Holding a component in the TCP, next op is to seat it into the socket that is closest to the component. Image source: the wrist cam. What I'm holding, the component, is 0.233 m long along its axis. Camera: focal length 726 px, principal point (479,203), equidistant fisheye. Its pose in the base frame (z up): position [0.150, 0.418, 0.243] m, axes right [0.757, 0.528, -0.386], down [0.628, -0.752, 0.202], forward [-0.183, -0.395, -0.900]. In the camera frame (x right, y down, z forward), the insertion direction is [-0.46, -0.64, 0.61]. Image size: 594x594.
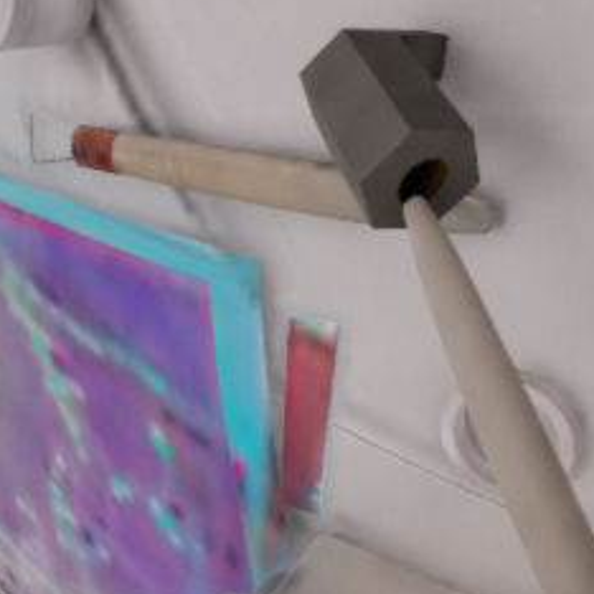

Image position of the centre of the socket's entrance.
(422,182)
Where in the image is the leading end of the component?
(413,202)
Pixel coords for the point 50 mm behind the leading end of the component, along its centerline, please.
(474,348)
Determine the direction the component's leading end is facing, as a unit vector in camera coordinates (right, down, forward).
[-0.34, -0.68, 0.65]
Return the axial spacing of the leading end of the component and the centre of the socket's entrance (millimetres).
1 mm
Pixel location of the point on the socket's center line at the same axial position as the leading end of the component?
(424,185)
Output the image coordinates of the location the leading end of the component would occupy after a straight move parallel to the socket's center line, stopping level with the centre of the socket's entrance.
(411,200)
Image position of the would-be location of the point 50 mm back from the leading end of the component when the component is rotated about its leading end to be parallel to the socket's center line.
(499,340)
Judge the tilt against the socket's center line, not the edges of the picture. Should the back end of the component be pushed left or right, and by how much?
Right, 7°
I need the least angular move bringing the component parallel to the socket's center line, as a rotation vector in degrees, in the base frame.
[-2, 6, 3]
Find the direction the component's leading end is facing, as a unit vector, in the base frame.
[-0.80, 0.07, -0.59]
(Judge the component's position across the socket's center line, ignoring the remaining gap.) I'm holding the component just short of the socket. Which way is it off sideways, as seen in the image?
Left.
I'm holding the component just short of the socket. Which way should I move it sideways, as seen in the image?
Right.
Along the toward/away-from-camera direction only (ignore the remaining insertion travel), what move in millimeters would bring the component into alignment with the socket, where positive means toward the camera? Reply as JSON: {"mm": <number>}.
{"mm": 4}
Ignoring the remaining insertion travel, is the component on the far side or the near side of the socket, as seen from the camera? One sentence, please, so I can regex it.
It is on the far side.
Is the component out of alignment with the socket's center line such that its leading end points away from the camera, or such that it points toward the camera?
away
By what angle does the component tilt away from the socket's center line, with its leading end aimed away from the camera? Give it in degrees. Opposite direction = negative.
3
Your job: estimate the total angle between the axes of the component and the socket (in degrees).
7°
